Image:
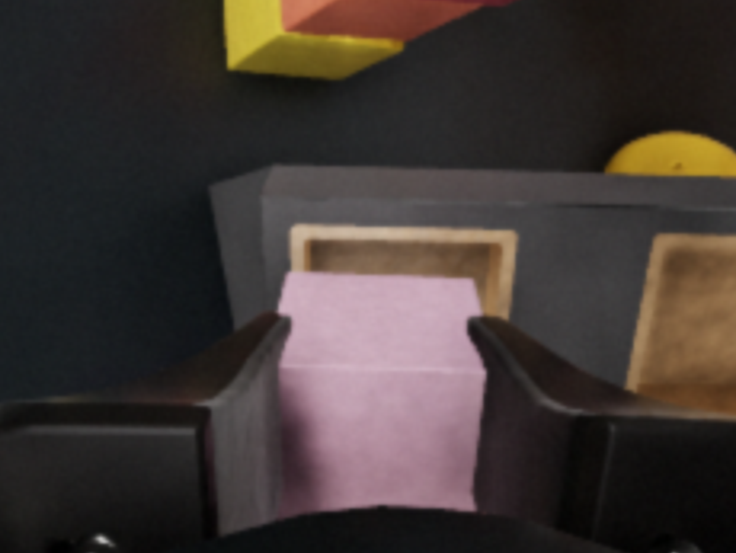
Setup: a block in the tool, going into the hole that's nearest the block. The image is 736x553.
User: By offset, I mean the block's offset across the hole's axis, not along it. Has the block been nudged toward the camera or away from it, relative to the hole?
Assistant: Away from it

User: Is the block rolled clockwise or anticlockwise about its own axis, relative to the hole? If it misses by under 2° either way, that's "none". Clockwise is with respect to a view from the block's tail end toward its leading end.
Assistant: none

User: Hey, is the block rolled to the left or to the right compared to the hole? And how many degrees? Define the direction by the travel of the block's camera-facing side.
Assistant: 1° right

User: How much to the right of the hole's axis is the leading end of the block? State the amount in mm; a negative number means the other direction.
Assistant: -5

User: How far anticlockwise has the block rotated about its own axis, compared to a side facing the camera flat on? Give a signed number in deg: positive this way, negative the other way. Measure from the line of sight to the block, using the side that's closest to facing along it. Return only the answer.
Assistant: -3

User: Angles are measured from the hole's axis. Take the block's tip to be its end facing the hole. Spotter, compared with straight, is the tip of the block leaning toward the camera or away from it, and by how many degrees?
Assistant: Toward the camera, 4°

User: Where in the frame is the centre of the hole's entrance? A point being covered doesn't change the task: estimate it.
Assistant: (399, 331)

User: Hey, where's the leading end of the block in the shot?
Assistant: (376, 354)

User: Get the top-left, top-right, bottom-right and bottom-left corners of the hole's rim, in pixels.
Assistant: (302, 238), (503, 242), (486, 414), (305, 411)

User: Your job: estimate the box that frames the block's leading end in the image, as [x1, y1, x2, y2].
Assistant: [284, 270, 474, 428]

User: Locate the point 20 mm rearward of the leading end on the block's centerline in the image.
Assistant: (376, 413)

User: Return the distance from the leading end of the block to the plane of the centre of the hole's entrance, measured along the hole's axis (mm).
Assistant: 7

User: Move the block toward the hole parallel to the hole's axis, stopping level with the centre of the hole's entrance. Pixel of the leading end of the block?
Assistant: (376, 338)

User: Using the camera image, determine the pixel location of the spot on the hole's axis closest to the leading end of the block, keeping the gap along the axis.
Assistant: (400, 347)
